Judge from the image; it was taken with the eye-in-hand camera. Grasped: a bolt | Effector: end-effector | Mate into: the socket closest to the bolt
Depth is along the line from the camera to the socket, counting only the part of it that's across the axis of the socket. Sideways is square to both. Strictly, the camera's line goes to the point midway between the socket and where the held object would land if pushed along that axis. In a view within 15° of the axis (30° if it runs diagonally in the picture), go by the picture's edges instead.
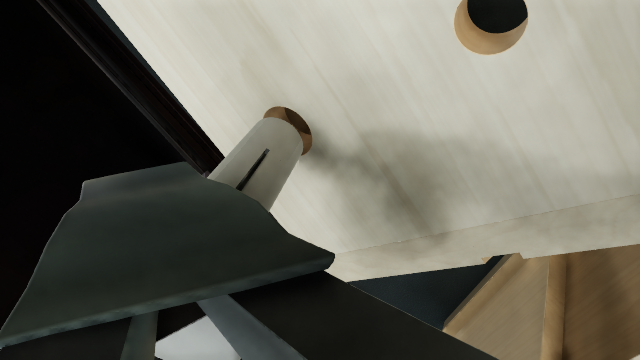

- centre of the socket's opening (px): (286, 132)
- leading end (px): (278, 140)
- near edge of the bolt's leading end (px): (293, 125)
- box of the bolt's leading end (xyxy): [253, 116, 303, 162]
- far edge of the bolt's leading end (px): (264, 154)
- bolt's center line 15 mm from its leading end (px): (253, 174)
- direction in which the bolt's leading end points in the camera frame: [0.32, -0.61, 0.72]
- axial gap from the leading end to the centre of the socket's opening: 6.3 mm
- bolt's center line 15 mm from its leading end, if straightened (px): (245, 172)
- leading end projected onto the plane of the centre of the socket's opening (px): (290, 128)
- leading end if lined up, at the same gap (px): (274, 144)
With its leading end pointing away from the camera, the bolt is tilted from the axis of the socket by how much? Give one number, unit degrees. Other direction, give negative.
5.6
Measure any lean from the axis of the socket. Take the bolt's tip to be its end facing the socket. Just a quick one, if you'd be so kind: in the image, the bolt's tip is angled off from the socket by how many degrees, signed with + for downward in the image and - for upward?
-6.1°
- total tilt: 8.3°
